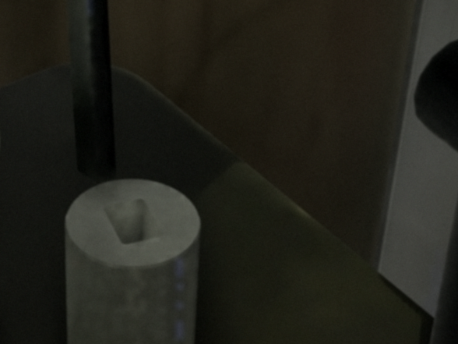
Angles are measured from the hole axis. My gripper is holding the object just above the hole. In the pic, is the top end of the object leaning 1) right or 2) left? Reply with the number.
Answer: 2

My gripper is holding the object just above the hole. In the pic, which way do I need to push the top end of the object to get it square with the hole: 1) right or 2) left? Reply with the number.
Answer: 1

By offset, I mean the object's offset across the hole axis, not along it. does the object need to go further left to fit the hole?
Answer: no

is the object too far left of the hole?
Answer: yes

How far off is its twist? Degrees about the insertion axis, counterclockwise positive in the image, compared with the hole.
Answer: +13

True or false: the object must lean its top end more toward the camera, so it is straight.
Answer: True

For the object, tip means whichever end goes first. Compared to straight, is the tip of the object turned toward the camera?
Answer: Yes

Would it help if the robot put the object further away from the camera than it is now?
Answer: No

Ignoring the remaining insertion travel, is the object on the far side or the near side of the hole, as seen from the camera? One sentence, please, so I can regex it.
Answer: It is on the far side.
